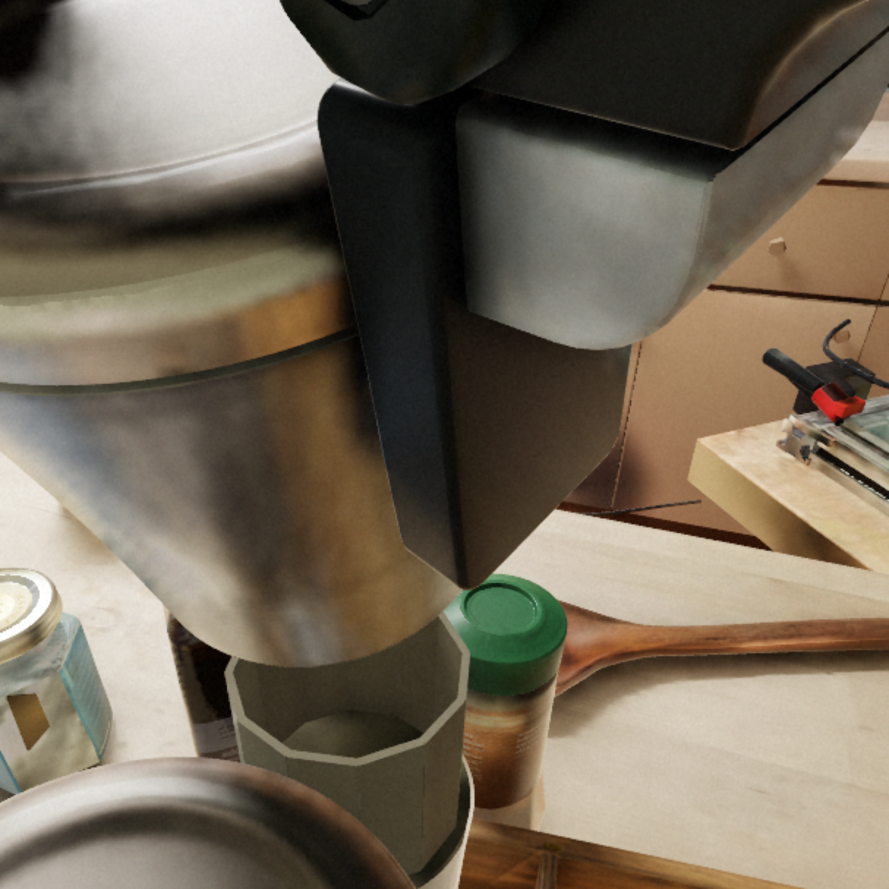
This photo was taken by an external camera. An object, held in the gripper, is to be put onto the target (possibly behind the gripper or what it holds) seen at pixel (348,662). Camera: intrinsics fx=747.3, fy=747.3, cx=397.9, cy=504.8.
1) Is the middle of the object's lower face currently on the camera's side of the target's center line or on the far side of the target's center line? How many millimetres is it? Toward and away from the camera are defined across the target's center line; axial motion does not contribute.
camera's side, 6 mm
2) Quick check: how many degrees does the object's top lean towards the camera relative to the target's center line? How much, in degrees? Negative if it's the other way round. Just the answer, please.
15.7
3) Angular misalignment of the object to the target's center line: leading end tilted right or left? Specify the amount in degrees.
right, 8.5 degrees
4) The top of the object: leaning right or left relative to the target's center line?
left
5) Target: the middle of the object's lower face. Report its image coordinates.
(320, 514)
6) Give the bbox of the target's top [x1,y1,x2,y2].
[226, 584, 469, 764]
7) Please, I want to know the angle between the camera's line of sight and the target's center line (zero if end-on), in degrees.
44.1 degrees
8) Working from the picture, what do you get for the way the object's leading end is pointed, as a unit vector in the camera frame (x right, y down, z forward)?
[0.12, 0.63, 0.77]
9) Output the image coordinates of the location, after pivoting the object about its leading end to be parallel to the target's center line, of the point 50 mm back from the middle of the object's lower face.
(293, 119)
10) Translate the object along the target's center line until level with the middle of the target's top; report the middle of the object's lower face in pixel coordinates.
(332, 689)
